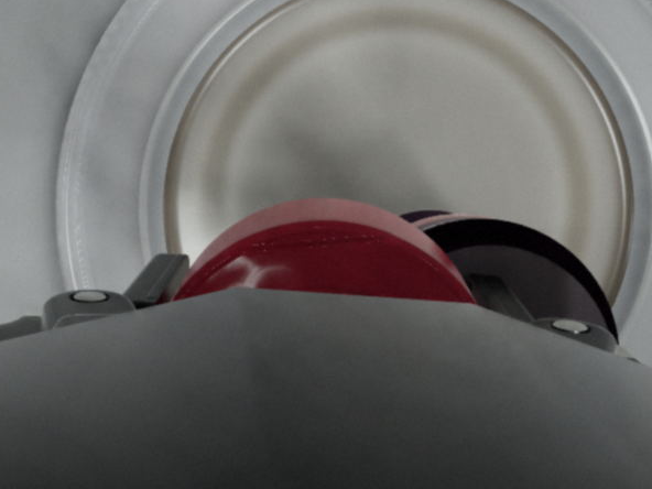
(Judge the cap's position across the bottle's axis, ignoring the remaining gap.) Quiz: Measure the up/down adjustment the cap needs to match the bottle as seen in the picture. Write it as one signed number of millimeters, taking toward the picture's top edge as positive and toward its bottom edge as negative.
-4.9 mm
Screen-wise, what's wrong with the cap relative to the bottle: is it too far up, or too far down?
It's too far up on the screen.
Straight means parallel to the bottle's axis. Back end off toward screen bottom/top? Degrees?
Toward screen bottom, 7°
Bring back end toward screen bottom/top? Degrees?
Toward screen top, 7°
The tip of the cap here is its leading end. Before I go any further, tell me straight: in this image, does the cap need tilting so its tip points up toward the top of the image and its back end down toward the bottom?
No
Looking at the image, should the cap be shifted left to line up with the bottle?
No
